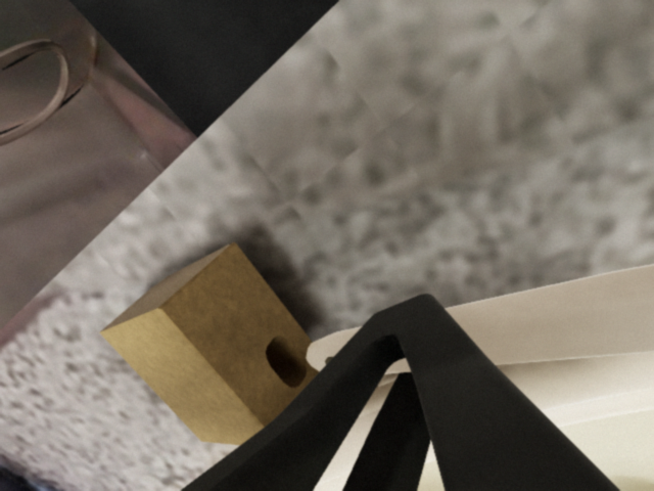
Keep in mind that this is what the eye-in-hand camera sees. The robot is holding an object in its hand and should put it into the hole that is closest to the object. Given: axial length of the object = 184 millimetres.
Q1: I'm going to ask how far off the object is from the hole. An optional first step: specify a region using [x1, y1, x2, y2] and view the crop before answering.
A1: [250, 300, 370, 420]
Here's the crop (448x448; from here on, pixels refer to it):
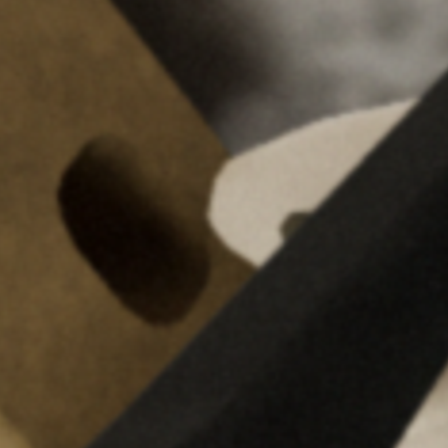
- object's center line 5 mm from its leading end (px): [278, 213]
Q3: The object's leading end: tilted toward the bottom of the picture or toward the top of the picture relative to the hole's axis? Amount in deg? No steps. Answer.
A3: down, 0.8°
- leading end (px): [229, 221]
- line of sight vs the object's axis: 42.9°
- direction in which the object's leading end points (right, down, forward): [-0.70, 0.28, 0.66]
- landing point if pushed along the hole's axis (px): [189, 226]
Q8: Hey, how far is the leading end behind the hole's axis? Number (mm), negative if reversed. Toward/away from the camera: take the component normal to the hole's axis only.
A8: 4.9
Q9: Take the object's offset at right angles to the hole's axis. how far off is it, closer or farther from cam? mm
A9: farther, 4.9 mm
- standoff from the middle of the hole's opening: 4.5 mm
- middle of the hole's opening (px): [137, 229]
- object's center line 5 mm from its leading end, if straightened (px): [277, 214]
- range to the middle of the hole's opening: 11.6 cm
